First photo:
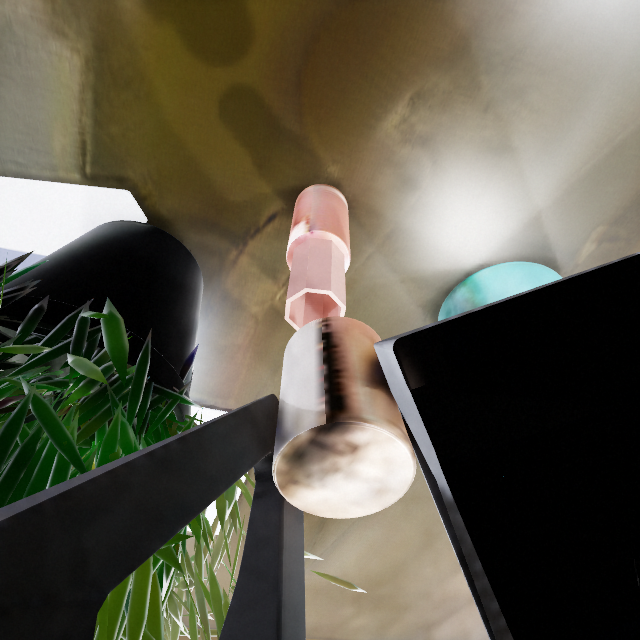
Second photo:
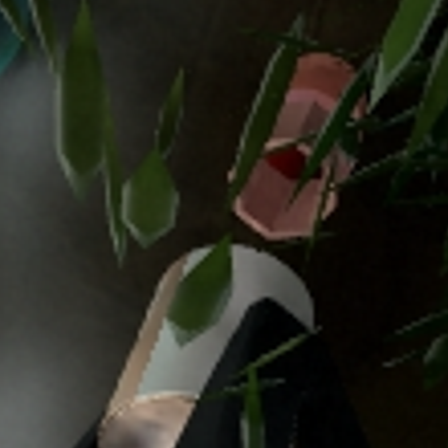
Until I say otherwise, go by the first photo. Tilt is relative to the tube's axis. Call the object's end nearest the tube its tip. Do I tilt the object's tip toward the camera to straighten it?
Yes.
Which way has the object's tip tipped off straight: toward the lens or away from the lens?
Away from the lens, by 11°.
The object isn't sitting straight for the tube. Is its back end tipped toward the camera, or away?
Toward
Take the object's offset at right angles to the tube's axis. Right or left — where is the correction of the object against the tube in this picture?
Left
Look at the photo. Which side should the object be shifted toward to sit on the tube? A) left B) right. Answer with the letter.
A
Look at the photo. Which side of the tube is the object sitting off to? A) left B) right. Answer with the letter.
B
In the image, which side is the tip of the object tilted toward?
Left
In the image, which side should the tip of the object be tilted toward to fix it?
Right
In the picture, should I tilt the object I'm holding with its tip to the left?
No
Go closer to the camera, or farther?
Farther.
